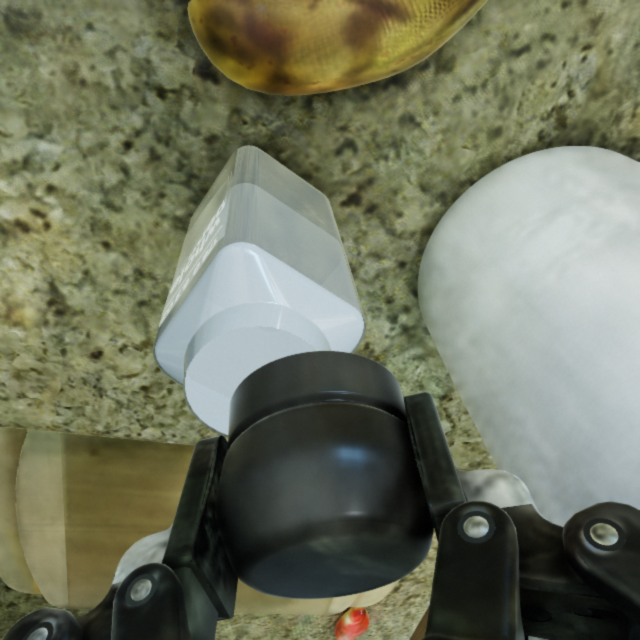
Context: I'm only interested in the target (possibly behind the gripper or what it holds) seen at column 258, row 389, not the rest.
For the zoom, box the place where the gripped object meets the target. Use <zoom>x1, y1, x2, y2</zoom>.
<zoom>110, 260, 490, 640</zoom>
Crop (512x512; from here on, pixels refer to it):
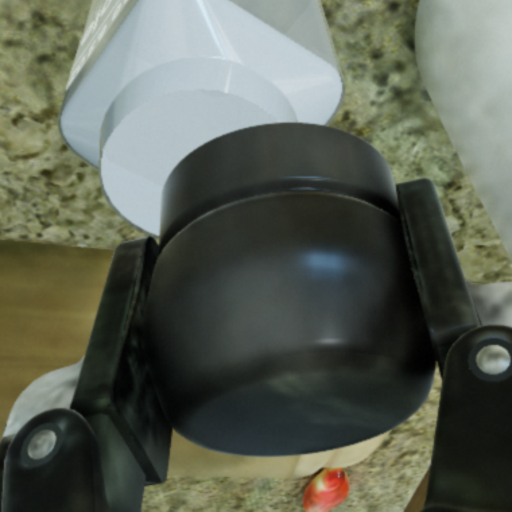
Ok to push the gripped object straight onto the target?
Not yet. Swing the gripped object's tail end 14 deg to the near side, pivoting on its leading end. Shift the gripped object 16 mm left and 2 mm to the near side. Then slide it straight on.
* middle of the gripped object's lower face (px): (278, 196)
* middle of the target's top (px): (200, 174)
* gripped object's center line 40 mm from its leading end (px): (301, 396)
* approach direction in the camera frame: [-0.10, -0.53, 0.84]
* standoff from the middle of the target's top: 7 mm
